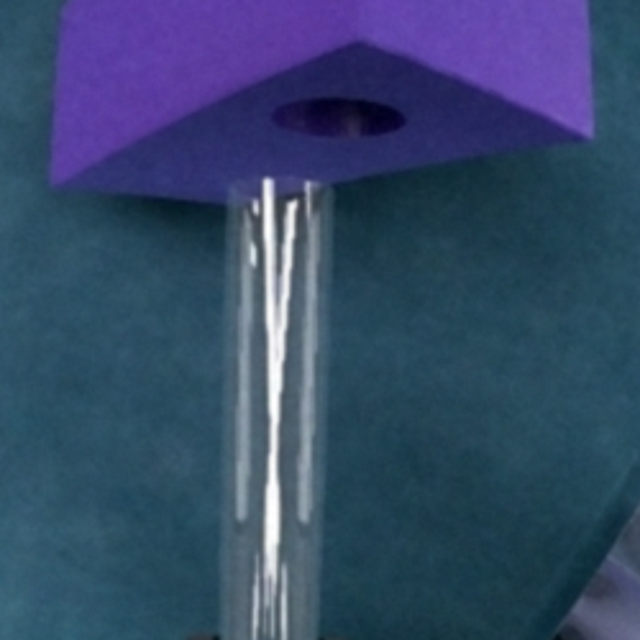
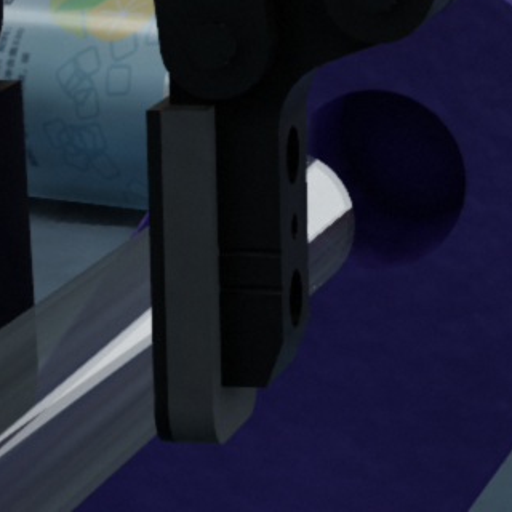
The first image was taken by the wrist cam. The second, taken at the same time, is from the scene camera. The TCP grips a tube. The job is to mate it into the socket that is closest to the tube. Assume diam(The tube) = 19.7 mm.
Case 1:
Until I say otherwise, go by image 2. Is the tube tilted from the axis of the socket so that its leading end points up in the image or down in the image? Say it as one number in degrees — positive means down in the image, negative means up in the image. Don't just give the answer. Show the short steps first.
Leading end at [283, 221]
50 mm back along its center line: [196, 290]
If it were straight, that would be at [198, 301]
The difference has a component of 11.3 px up in the image
At about 7.96 px/mm, that's 11.3 / 7.96 = 1.4 mm
Its rear end leans asin(1.4 / 50) = 2° that way, so its leading end points down in the image
So: 2
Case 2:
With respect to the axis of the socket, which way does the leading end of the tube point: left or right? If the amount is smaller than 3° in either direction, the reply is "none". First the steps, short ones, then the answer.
Leading end at [283, 221]
50 mm back along its center line: [196, 290]
If it were straight, that would be at [198, 301]
The difference has a component of 2.4 px left
At about 7.95 px/mm, that's 2.4 / 7.95 = 0.3 mm
Its rear end leans asin(0.3 / 50) = 0° that way
So: none
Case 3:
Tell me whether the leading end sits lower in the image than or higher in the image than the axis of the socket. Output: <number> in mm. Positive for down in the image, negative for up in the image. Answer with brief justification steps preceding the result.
Leading end at [283, 221], socket at [375, 180]
Gap along the axis ≈ 13.4 mm
Pushed straight in, it lands at [303, 201]
Its miss has a component of 24.4 px down in the image
Scale that way ≈ 7.15 px/mm
Offset = 24.4 / 7.15 = 3.4 mm
So: 3.4
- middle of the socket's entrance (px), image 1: [338, 119]
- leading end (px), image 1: [280, 188]
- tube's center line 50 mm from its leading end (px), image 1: [273, 450]
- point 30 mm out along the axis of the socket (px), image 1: [334, 273]
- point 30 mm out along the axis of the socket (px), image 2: [332, 223]
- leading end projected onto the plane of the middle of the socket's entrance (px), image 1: [282, 121]
